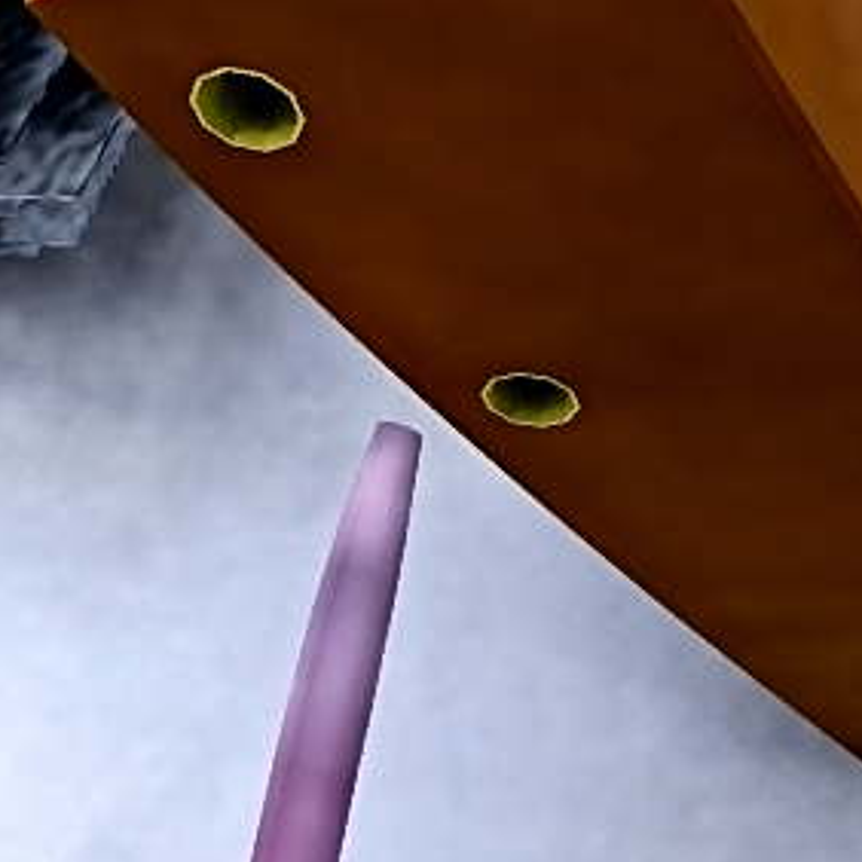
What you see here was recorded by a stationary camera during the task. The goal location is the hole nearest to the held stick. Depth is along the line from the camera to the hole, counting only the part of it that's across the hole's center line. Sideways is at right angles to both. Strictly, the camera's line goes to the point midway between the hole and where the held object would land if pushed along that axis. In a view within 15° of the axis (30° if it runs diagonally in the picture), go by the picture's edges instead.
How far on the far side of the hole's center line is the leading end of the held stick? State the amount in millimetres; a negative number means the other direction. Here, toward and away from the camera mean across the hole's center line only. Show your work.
Leading end at [399, 430], hole at [530, 400]
Gap along the axis ≈ 3.6 mm
Pushed straight in, it lands at [409, 374]
Its miss has a component of 4.5 px towards the camera
Scale that way ≈ 9.39 px/mm
Offset = 4.5 / 9.39 = 0.5 mm
=> -0.5
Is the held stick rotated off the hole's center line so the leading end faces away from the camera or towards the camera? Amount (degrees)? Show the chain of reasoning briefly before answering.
If it were straight, the held stick would be seen about 61° from end-on
It's seen about 74° from end-on
Its tail end leans 74 - 61 = 13° away from the camera, so its leading end points towards the camera
=> towards, 13°
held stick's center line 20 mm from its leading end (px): [309, 792]
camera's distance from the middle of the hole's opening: 8.9 cm
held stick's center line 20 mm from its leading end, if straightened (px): [349, 785]
